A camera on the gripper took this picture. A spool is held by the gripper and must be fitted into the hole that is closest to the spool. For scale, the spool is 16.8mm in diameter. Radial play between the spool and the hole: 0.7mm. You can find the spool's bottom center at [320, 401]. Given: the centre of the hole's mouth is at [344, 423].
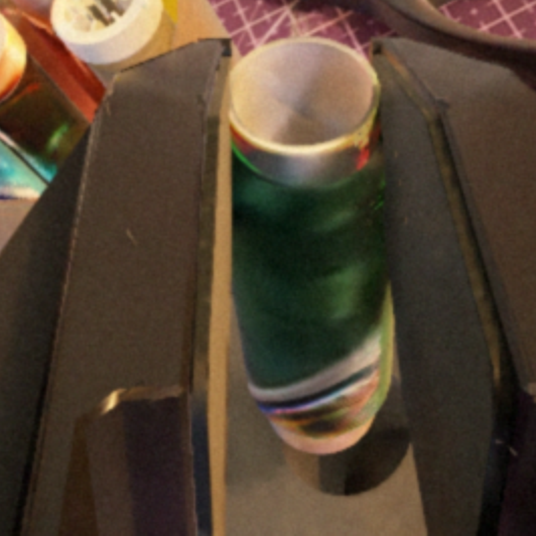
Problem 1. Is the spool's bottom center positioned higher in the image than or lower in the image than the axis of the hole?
Lower
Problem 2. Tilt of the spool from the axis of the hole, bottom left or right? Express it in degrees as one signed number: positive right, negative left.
-15
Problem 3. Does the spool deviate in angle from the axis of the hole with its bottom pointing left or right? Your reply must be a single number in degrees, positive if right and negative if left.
-15
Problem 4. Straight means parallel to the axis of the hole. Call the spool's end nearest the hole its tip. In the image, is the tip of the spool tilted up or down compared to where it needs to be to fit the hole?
down
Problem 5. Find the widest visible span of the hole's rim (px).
141 px
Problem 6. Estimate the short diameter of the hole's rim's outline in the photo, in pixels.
132 px
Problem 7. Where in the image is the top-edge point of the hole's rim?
[340, 356]
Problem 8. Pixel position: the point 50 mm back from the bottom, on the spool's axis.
[304, 136]
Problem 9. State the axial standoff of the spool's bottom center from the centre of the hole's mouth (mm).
15.9 mm
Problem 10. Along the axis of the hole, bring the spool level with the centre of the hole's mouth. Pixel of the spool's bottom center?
[354, 438]
